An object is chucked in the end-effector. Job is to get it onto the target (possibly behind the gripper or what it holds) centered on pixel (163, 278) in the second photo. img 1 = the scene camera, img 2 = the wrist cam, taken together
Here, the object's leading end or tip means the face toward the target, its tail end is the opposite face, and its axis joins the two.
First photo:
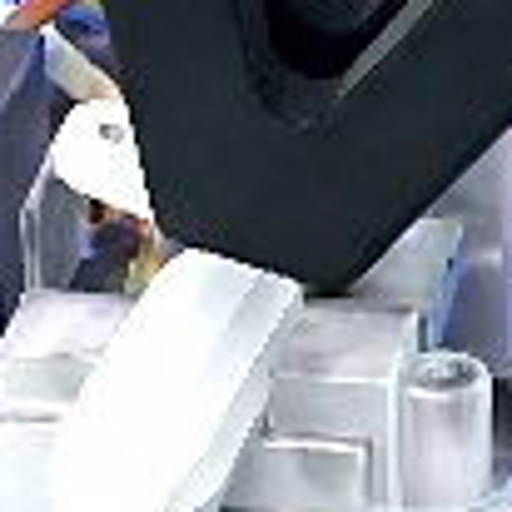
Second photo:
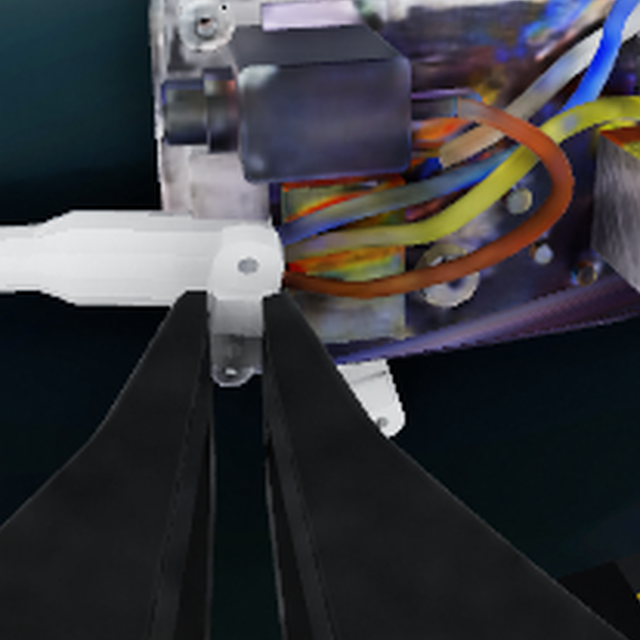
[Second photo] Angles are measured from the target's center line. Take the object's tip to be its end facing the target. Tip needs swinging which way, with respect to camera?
Away from the camera.
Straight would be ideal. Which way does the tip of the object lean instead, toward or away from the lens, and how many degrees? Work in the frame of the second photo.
Toward the lens, 16°
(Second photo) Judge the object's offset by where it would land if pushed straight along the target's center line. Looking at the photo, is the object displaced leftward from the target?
No
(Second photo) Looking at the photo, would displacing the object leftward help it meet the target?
Yes
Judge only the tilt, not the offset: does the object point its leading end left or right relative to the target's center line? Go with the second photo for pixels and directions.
Right
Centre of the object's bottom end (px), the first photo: (194, 204)
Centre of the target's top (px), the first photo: (173, 328)
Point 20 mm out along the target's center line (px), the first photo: (164, 70)
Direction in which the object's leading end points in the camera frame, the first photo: [-0.20, 0.75, 0.63]
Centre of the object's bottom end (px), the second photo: (240, 292)
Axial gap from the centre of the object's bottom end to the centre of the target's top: 5.2 mm
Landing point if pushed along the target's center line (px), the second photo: (236, 273)
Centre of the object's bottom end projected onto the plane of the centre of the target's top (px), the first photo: (196, 269)
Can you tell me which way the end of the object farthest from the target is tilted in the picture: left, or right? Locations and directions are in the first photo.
Right
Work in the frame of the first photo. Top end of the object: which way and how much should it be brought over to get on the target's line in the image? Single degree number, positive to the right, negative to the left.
-15°
